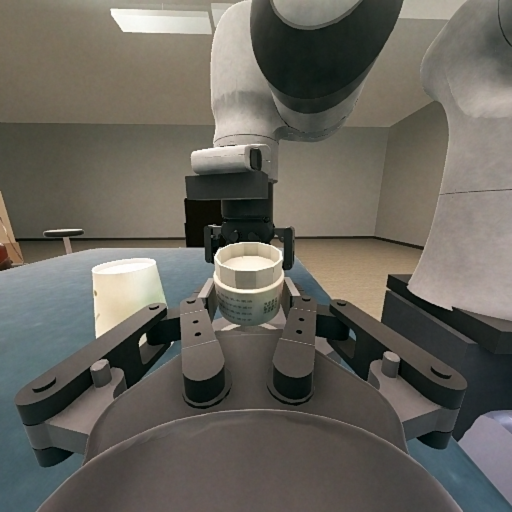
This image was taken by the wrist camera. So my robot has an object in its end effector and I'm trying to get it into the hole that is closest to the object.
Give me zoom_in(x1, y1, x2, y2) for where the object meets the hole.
zoom_in(160, 250, 330, 420)
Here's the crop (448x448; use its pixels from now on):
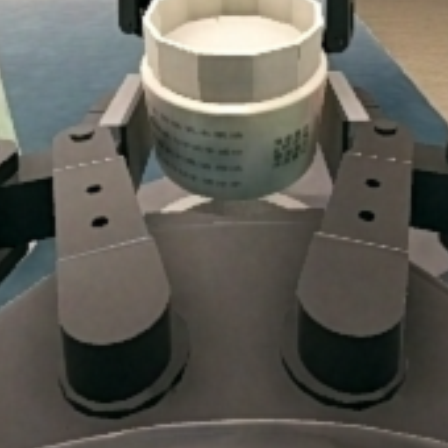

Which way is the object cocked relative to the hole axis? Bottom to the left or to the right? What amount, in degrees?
0°

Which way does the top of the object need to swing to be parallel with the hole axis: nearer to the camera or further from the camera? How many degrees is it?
further, 12°
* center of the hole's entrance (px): [235, 245]
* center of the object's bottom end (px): [236, 142]
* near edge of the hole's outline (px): [235, 313]
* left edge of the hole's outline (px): [151, 248]
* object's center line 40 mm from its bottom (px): [234, 24]
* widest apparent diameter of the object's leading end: 161 px
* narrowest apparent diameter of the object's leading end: 106 px
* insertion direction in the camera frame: [0.00, 0.97, 0.23]
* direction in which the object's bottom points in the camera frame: [0.00, 0.90, 0.43]
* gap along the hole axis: 36.2 mm
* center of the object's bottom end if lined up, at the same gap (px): [234, 142]
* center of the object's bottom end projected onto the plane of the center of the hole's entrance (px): [237, 246]
